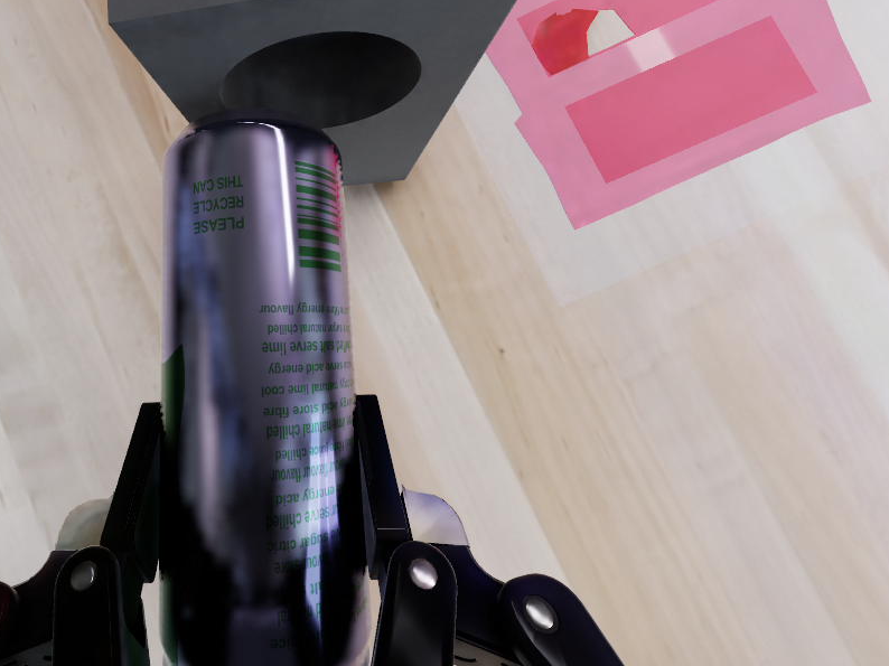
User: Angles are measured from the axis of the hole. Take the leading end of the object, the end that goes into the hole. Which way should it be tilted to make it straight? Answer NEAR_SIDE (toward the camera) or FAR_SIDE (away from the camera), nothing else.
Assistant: NEAR_SIDE

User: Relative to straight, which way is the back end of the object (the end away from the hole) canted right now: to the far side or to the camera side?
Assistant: Camera side

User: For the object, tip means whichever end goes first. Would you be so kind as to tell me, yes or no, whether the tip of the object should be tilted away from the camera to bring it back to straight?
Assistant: No

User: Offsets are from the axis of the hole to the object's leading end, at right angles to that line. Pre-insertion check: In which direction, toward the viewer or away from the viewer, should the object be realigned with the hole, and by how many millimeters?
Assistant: Toward the viewer, 8.4 mm

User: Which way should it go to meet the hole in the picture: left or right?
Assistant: Right

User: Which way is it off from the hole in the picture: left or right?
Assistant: Left
